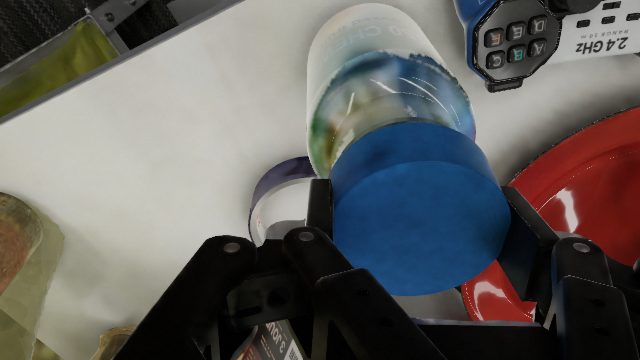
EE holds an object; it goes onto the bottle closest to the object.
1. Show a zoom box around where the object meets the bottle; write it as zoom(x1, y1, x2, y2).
zoom(260, 60, 520, 320)
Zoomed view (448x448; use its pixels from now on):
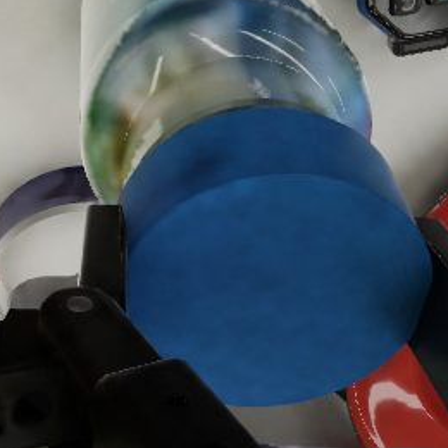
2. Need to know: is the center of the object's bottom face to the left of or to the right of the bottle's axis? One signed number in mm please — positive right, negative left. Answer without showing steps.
+0.2
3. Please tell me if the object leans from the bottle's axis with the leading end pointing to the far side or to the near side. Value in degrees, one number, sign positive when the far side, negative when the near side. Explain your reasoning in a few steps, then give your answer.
If it were straight, the object would be seen about 37° from end-on
It's seen about 40° from end-on
Its rear end leans 40 - 37 = 3° to the far side, so its leading end points to the near side
Answer: -3
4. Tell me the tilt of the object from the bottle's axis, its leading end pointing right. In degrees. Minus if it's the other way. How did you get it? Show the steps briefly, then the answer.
Leading end at (254, 231)
20 mm back along its center line: (268, 297)
If it were straight, that would be at (272, 292)
The difference has a component of 4.9 px left
At about 5.37 px/mm, that's 4.9 / 5.37 = 0.9 mm
Its rear end leans asin(0.9 / 20) = 3° that way, so its leading end points right
Answer: +3
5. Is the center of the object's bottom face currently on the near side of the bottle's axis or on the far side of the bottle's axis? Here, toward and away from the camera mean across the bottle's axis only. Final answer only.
far side
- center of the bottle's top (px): (245, 208)
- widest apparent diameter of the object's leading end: 290 px
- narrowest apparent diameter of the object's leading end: 221 px
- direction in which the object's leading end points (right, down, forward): [0.01, -0.60, 0.80]
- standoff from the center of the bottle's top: 7.0 mm
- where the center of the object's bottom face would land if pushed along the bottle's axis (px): (248, 213)
